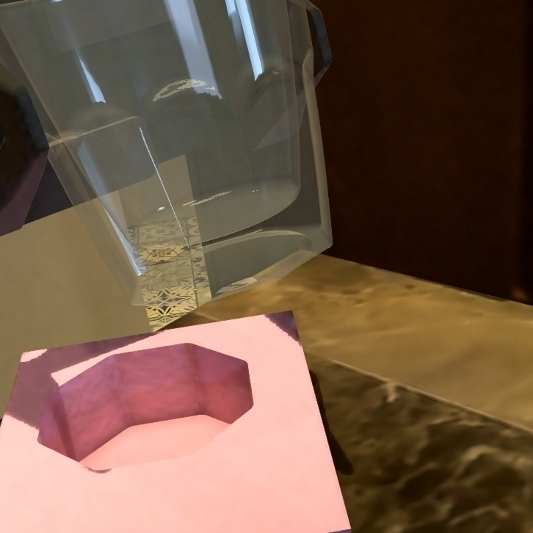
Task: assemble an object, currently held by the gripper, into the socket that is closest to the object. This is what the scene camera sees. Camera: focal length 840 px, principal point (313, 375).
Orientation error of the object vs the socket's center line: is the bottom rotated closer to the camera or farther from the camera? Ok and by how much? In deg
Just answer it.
9° closer

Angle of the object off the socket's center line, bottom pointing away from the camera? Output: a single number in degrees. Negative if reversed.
-9

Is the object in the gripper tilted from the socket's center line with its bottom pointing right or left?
Right

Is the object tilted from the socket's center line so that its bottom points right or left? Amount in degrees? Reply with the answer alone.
8° right

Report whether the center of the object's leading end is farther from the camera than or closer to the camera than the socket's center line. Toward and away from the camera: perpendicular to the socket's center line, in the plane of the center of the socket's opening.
Closer
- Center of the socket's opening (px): (147, 399)
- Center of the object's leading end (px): (231, 266)
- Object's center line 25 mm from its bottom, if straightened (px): (217, 182)
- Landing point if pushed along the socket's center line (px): (255, 410)
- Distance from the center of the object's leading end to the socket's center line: 38.9 mm
